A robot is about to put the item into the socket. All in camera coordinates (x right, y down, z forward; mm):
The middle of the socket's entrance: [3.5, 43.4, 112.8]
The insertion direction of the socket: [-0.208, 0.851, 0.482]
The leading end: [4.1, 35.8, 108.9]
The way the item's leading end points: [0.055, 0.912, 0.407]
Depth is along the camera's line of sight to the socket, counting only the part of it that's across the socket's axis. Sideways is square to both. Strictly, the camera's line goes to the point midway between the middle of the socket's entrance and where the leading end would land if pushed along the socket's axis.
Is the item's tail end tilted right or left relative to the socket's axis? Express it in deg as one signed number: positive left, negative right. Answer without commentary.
16.1
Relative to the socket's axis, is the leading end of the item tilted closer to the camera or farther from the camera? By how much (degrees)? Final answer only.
closer, 1.2°
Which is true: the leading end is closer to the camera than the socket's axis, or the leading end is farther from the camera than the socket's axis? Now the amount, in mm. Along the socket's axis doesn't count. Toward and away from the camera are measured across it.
0 mm
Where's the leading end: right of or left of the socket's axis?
left
